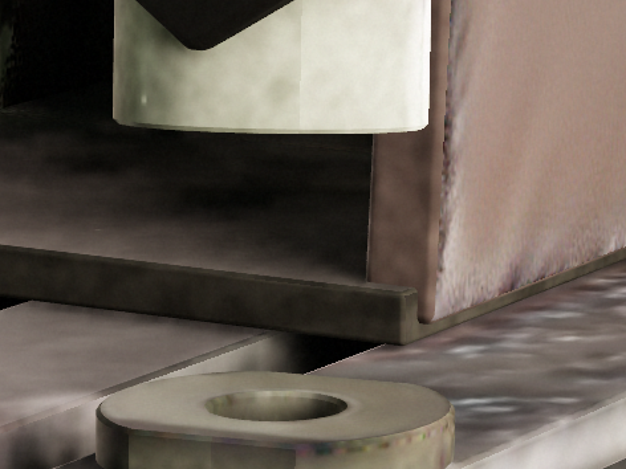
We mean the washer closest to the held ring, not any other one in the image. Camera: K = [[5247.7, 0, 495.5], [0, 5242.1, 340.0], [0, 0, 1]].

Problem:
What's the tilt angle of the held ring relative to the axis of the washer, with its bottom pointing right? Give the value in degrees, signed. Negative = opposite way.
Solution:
-1
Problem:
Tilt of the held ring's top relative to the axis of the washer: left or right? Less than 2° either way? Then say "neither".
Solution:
neither
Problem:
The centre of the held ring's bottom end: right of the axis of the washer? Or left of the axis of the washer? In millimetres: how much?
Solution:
0.5 mm left
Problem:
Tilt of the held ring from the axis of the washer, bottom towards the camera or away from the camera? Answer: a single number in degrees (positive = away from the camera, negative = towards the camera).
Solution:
-6
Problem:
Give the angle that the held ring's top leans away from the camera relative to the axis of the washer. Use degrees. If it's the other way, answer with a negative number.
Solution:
6
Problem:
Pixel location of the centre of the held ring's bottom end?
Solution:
[270, 124]
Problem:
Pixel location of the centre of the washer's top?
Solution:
[275, 405]
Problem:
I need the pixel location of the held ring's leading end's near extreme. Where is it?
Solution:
[271, 133]
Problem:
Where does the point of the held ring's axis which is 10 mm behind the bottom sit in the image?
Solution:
[271, 46]
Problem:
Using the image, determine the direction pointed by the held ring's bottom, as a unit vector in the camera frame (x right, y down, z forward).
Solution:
[-0.02, 1.00, 0.09]
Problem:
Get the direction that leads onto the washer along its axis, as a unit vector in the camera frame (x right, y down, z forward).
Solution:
[0.00, 0.98, 0.20]
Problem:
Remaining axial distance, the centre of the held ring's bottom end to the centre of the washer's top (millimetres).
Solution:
36.7 mm
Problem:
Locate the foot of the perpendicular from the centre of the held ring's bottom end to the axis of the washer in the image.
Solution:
[274, 124]
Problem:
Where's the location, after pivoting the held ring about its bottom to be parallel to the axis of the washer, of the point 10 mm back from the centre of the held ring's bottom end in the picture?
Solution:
[270, 47]
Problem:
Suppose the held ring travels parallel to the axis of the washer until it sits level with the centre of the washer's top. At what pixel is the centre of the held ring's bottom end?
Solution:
[271, 406]
